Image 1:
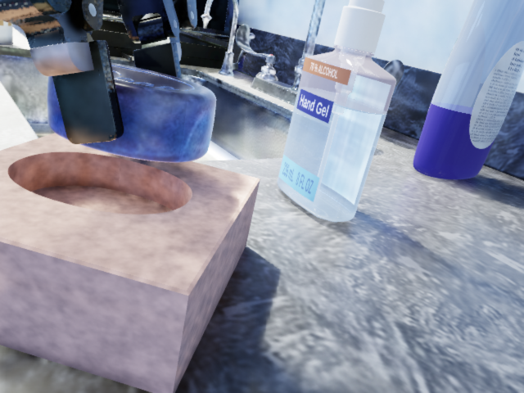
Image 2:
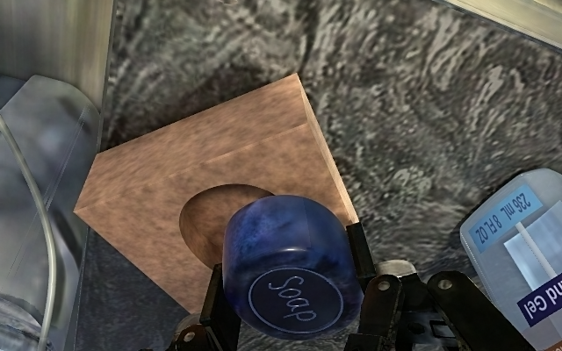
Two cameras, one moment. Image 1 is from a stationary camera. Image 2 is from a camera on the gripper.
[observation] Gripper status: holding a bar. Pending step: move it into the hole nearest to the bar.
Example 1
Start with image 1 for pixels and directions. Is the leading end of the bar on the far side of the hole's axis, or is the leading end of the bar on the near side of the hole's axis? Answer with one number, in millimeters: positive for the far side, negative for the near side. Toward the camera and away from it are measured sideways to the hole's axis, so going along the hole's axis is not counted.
19.9

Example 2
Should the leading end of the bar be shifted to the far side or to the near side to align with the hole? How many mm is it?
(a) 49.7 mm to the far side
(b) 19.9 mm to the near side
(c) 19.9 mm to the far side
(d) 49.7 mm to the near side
b
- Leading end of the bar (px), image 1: (130, 138)
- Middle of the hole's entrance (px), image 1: (104, 179)
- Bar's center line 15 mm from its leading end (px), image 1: (133, 107)
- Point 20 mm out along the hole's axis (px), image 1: (107, 134)
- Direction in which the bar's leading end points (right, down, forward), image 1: [-0.20, 0.91, 0.37]
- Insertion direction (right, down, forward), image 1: [-0.20, 0.91, 0.37]
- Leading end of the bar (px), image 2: (290, 246)
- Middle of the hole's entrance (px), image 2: (246, 238)
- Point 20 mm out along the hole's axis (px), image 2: (246, 272)
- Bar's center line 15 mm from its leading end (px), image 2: (293, 274)
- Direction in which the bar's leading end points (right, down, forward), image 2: [-0.09, -0.67, 0.74]
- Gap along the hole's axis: 13.3 mm
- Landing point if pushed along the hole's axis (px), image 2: (287, 225)
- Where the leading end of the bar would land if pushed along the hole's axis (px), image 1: (128, 165)

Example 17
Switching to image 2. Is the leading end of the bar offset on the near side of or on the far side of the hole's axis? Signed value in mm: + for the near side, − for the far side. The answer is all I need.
8.0

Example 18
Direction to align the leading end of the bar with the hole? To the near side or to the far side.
Far side
